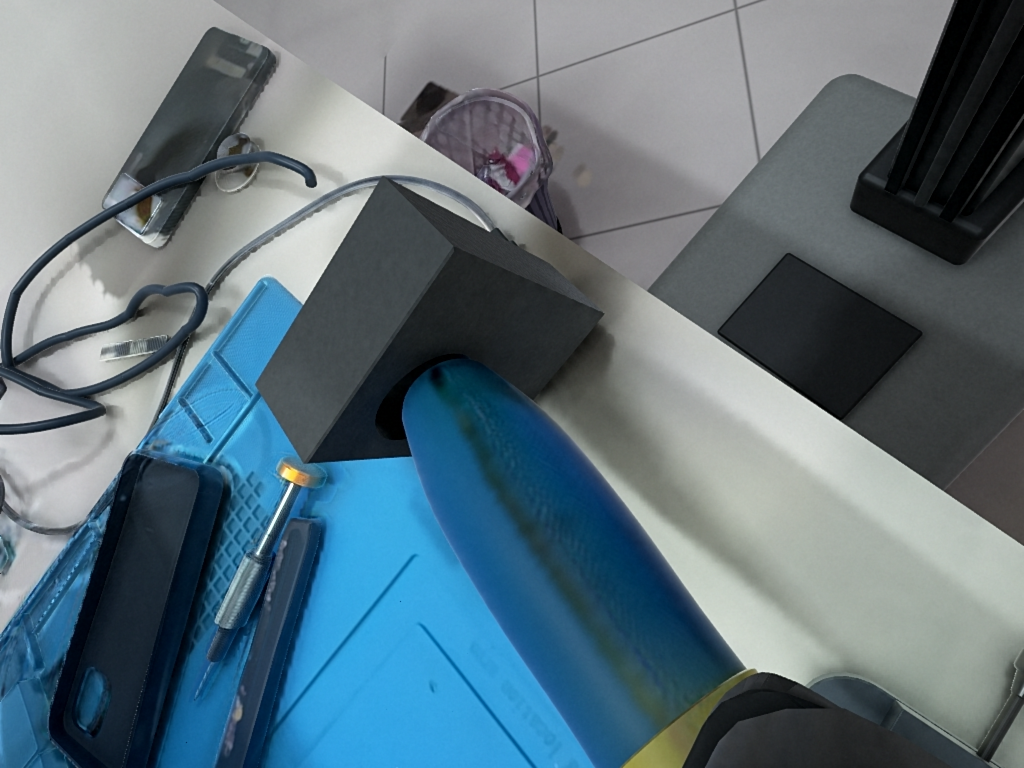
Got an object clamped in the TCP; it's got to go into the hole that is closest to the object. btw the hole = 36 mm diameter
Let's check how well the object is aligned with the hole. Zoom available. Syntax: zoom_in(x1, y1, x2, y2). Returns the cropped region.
zoom_in(260, 238, 790, 768)
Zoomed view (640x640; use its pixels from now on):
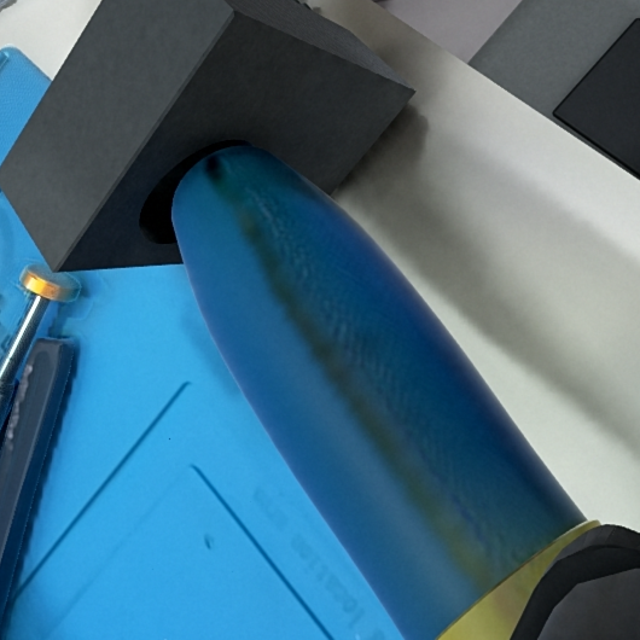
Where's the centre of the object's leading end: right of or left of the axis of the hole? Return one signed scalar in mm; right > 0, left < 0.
+4.8
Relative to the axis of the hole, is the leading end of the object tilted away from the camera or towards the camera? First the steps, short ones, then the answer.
If it were straight, the object would be seen about 61° from end-on
It's seen about 48° from end-on
Its rear end leans 61 - 48 = 13° towards the camera, so its leading end points away from the camera
So: Away
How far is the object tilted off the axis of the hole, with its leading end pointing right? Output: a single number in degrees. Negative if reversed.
+4
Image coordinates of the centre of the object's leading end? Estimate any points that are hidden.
(223, 189)
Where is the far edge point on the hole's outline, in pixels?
(223, 218)
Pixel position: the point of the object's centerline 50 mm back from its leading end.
(327, 337)
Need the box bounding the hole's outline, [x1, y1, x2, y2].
[139, 139, 260, 243]
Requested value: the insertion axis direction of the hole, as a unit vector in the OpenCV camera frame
[-0.61, -0.67, 0.43]
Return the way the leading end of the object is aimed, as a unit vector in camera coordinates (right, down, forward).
[-0.50, -0.60, 0.62]
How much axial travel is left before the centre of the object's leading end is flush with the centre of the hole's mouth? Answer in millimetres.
3.4 mm
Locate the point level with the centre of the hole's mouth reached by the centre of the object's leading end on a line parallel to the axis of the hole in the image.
(216, 179)
